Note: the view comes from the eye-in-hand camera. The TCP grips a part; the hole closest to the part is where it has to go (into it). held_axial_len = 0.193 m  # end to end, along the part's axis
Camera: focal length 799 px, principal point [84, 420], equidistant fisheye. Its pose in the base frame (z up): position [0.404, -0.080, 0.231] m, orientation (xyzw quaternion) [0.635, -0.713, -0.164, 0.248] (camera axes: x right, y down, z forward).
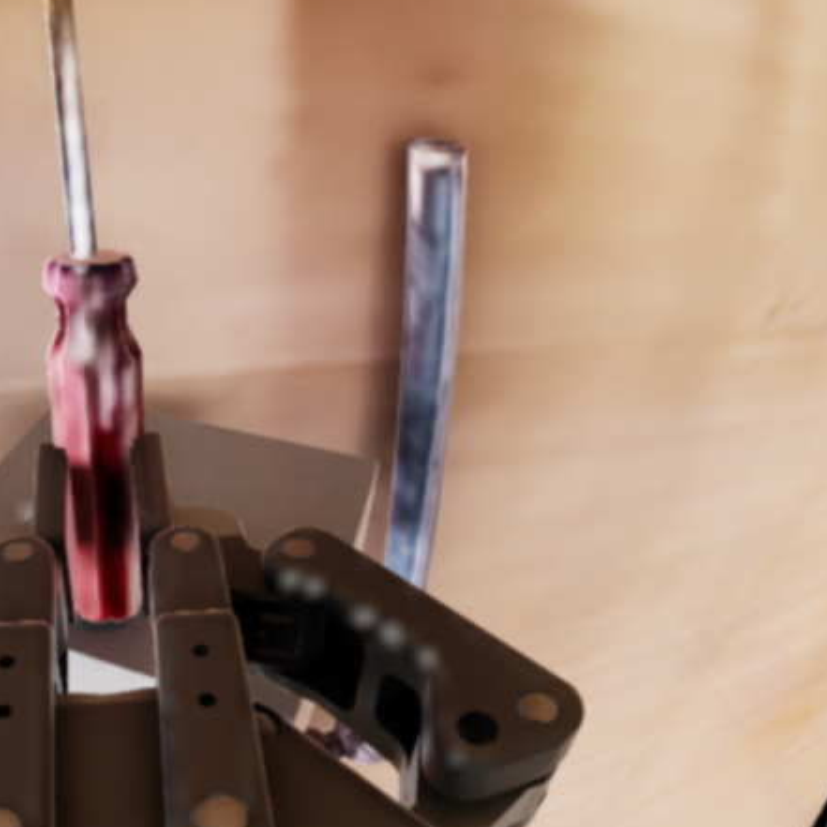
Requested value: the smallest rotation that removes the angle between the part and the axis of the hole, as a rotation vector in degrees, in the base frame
[0, -11, 2]

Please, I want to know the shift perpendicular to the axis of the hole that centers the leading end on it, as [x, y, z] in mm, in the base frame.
[0.0, 1.1, -5.5]

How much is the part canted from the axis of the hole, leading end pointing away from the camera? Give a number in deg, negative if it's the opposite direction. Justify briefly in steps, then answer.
If it were straight, the part would be seen about 42° from end-on
It's seen about 53° from end-on
Its rear end leans 53 - 42 = 11° further from the camera, so its leading end points nearer to the camera
Final answer: -11

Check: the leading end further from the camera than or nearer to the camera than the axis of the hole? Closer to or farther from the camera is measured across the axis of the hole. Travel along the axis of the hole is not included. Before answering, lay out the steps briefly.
Leading end at [108, 605], hole at [100, 598]
Gap along the axis ≈ 3.0 mm
Pushed straight in, it lands at [108, 613]
Its miss has a component of 16.0 px nearer to the camera
Scale that way ≈ 2.97 px/mm
Offset = 16.0 / 2.97 = 5.4 mm
Final answer: nearer

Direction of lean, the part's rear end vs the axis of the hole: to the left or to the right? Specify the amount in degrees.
right, 1 degree

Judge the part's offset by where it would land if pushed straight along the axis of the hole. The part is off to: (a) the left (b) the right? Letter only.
b

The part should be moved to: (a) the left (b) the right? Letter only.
a
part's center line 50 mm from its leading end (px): [95, 414]
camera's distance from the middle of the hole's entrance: 20.0 cm
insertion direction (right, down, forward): [0.07, 0.82, 0.56]
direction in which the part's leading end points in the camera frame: [0.07, 0.92, 0.39]
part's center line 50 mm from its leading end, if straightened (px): [94, 437]
